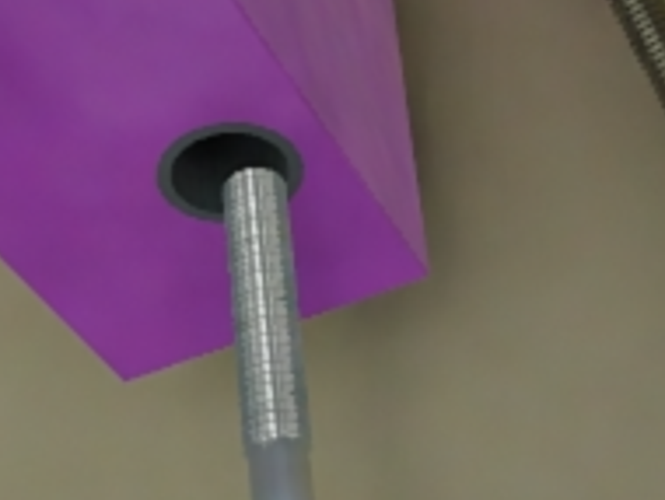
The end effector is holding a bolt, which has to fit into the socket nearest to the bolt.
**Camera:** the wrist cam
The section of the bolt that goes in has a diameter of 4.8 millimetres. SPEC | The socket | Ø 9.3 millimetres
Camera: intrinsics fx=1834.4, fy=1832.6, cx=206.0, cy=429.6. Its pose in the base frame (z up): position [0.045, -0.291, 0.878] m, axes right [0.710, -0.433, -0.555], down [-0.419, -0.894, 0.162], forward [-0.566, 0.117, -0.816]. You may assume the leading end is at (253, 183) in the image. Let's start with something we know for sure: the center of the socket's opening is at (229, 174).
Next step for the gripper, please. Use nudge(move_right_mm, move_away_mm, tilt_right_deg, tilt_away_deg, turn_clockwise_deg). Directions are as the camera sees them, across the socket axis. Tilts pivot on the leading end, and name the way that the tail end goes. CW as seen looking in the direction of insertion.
nudge(-1.8, 3.1, -1, -1, 0)

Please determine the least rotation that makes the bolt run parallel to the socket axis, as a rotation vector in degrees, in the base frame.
[-1, 0, 0]

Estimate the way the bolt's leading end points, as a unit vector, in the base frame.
[0.00, 0.83, -0.56]

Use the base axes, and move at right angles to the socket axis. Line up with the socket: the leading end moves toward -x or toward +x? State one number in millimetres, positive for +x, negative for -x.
-3.4
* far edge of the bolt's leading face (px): (254, 203)
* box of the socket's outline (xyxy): [170, 132, 289, 213]
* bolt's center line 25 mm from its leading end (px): (279, 462)
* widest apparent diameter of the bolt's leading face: 64 px
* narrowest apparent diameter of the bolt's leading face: 42 px
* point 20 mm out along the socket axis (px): (241, 381)
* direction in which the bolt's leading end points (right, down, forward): [-0.05, -0.83, 0.55]
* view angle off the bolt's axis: 49°
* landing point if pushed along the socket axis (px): (251, 145)
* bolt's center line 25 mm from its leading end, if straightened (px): (272, 459)
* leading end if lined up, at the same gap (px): (232, 211)
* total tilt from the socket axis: 1°
